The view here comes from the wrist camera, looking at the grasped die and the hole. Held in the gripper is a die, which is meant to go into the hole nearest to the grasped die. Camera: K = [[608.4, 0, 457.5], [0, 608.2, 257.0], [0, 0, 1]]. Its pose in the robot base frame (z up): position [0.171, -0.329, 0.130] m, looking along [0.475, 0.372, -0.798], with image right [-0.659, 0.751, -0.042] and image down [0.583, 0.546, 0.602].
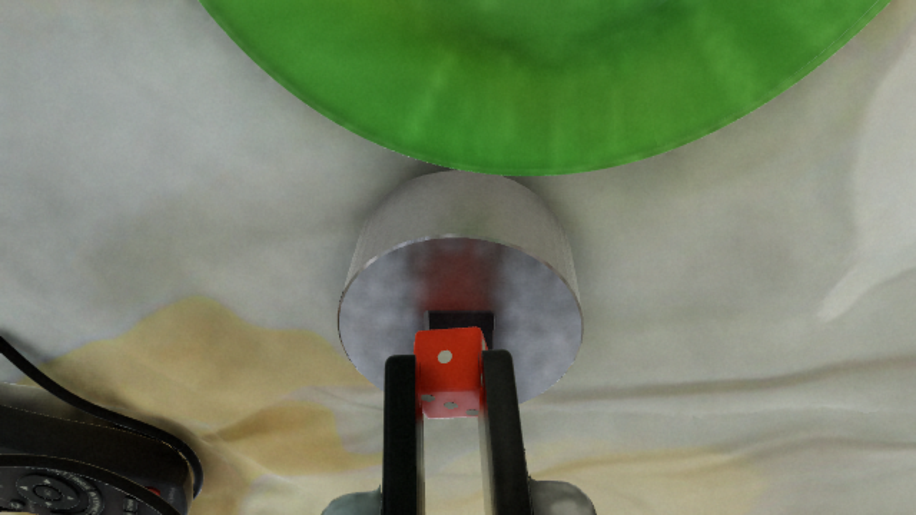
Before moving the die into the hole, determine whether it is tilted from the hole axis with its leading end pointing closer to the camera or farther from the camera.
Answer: Closer

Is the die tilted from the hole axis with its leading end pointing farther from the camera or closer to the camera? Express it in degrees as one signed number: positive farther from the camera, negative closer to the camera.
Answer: -15

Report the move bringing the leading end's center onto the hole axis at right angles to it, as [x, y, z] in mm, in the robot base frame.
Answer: [-0.8, 0.6, 0.0]

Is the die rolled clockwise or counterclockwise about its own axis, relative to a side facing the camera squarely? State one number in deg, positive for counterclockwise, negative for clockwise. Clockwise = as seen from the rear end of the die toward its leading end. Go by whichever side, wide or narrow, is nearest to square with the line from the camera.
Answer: 14

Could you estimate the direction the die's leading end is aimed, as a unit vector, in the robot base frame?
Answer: [-0.20, -0.16, -0.97]

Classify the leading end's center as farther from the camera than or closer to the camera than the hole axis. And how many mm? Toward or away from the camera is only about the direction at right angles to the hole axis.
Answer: Farther, 0.3 mm

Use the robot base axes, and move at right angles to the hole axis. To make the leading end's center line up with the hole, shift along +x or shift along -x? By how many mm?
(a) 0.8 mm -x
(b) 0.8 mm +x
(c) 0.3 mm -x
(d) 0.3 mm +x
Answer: a

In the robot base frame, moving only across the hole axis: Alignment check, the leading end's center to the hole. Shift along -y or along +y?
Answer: +y

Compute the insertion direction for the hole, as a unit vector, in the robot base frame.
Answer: [0.00, 0.00, -1.00]

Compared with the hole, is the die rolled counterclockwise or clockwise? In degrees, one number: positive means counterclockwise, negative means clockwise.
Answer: 10

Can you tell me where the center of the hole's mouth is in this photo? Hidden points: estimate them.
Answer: (459, 336)

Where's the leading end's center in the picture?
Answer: (454, 343)

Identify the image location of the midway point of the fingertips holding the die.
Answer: (448, 371)

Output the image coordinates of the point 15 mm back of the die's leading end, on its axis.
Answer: (450, 403)

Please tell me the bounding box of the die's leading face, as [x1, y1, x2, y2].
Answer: [414, 323, 492, 361]

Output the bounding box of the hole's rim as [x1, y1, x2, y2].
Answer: [422, 309, 494, 360]

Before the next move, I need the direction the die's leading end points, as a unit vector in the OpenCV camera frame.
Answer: [0.05, -0.78, 0.62]

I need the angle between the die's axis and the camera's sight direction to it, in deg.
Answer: 60°

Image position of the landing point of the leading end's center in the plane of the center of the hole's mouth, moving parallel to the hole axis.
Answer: (455, 336)
